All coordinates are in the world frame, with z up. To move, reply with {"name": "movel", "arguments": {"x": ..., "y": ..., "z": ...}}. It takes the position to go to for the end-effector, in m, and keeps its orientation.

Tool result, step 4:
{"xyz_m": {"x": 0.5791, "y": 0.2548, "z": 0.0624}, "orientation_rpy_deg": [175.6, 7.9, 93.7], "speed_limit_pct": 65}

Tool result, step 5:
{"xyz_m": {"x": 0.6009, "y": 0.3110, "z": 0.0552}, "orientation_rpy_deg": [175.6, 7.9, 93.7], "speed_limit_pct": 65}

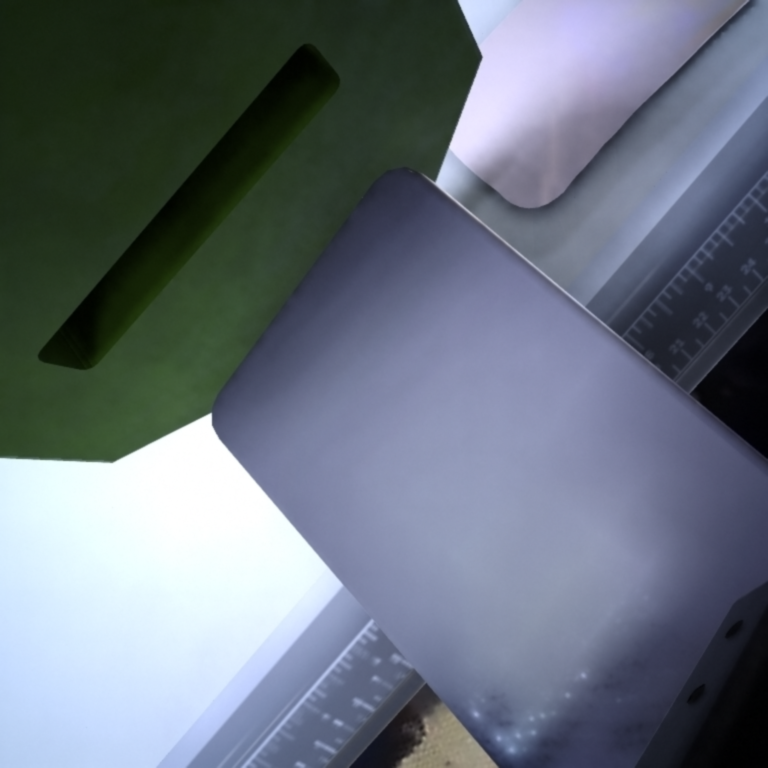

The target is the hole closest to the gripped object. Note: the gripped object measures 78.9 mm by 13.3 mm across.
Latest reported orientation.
[175.6, 7.9, 93.7]

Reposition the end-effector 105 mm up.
{"name": "movel", "arguments": {"x": 0.6009, "y": 0.3110, "z": 0.1602}}
